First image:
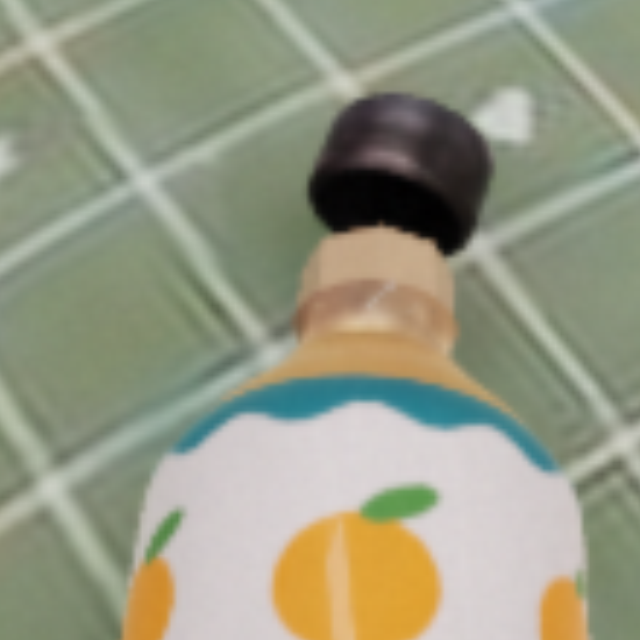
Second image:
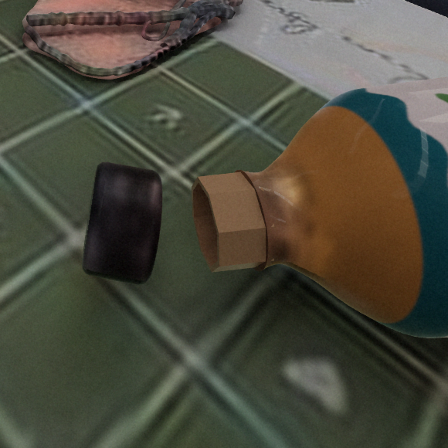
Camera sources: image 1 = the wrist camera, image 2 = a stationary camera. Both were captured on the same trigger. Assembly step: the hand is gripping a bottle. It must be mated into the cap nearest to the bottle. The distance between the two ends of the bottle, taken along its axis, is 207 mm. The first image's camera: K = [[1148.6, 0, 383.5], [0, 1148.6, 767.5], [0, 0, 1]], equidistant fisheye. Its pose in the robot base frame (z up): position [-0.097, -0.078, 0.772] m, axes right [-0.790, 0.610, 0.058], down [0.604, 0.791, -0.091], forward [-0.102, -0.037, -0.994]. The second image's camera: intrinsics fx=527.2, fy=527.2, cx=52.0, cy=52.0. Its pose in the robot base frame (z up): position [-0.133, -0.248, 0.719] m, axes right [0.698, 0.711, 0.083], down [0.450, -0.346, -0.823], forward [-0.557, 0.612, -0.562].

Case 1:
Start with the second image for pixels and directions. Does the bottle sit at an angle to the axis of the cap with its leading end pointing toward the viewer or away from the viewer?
toward
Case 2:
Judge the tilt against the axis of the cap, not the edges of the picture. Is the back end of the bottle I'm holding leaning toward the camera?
No.
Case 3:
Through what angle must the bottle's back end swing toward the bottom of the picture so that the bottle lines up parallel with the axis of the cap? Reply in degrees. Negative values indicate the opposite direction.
16
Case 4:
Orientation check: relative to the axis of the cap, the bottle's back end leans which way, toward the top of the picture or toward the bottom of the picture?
up
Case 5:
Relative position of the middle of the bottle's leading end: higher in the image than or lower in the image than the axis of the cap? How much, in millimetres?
higher, 3.1 mm
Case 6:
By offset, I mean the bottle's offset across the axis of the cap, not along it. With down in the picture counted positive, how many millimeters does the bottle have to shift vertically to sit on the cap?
3.1 mm
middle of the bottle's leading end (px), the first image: (377, 274)
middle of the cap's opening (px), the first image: (388, 217)
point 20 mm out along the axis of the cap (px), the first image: (354, 312)
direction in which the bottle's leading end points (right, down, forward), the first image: [0.05, -0.97, 0.26]
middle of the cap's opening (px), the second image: (152, 226)
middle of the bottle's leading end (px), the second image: (204, 223)
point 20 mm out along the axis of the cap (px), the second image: (228, 240)
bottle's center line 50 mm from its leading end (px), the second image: (389, 204)
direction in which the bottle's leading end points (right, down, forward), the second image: [-0.99, 0.10, 0.00]
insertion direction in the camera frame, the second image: [-0.98, -0.15, 0.10]
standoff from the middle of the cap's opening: 13.2 mm
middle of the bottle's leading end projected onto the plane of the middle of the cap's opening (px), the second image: (154, 214)
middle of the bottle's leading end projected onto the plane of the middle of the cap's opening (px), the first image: (400, 212)
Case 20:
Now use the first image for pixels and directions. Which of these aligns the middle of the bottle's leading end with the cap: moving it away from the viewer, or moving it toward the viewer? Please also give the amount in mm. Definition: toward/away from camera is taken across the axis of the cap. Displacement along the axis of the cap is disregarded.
away, 2.8 mm
